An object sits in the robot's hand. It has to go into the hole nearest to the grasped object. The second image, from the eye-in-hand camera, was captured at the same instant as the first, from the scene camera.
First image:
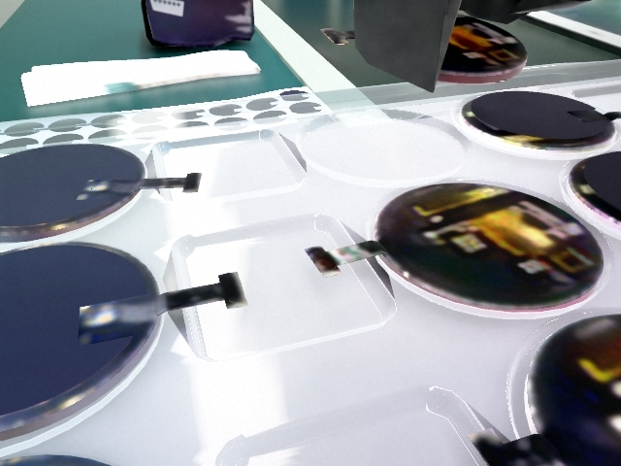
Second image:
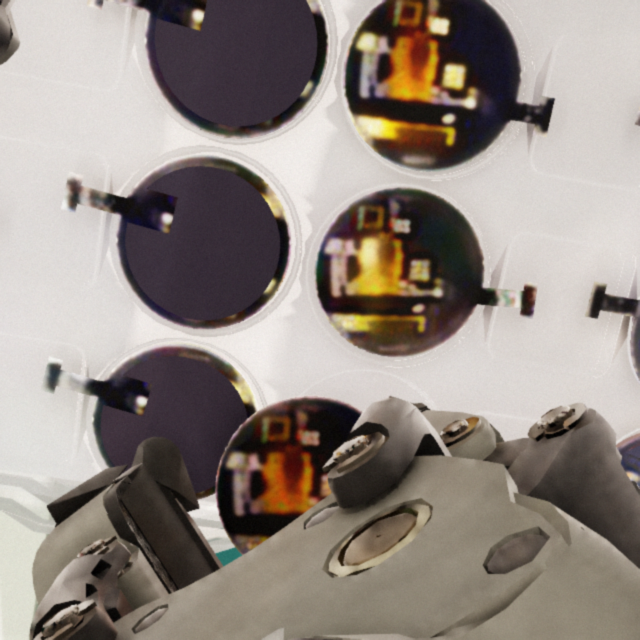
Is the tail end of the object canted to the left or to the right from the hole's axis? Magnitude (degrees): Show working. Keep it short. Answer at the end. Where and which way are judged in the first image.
Leading end at (438, 48)
10 mm back along its center line: (447, 10)
If it were straight, that would be at (443, 8)
The difference has a component of 4.2 px to the right
At about 3.94 px/mm, that's 4.2 / 3.94 = 1.1 mm
Its tail end leans asin(1.1 / 10) = 6° that way, so its leading end points to the left
So: Right, 6°

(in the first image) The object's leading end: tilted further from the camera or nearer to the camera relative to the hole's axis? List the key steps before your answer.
Leading end at (438, 48)
10 mm back along its center line: (447, 10)
If it were straight, that would be at (443, 8)
The difference has a component of 0.8 px nearer to the camera
At about 0.77 px/mm, that's 0.8 / 0.77 = 1.0 mm
Its tail end leans asin(1.0 / 10) = 6° that way, so its leading end points further from the camera
So: Further

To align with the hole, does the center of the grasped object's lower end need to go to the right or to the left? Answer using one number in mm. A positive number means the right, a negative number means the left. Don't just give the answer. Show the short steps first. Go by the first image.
Leading end at (438, 48), hole at (382, 139)
Gap along the axis ≈ 23.9 mm
Pushed straight in, it lands at (427, 131)
Its miss has a component of 43.6 px to the right
Scale that way ≈ 3.48 px/mm
Offset = 43.6 / 3.48 = 12.5 mm
So: -12.5

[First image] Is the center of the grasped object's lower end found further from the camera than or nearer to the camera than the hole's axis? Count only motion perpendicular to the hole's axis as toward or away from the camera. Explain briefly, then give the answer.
The first image: leading end at (438, 48), hole at (382, 139)
The second image: leading end at (309, 487), hole at (361, 454)
Let g be the gap along the axis, d the offset away from the first image's camera, and s the offset to the right in the first image
s ≈ 12.5 mm
In the first image it looks 25.1 mm out along the axis: 0.92 g + 0.4 d - 0.02 s = 25.1
In the second image it looks -14.3 mm across the axis (right is positive): -0.8 d - 0.6 s = -14.3
Solving: g = 23.9 mm, d = 8.5 mm
So: Further

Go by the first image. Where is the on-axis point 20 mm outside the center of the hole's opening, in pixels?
(388, 69)

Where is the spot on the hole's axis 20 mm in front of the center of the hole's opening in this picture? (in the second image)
(369, 484)

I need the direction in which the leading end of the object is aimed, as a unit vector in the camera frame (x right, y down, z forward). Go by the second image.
[-0.02, -0.04, 1.00]

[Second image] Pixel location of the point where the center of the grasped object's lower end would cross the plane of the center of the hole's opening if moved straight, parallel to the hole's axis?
(307, 451)

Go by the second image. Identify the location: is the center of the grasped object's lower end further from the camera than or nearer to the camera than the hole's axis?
Nearer

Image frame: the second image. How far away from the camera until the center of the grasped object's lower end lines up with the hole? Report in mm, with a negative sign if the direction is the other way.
3.6
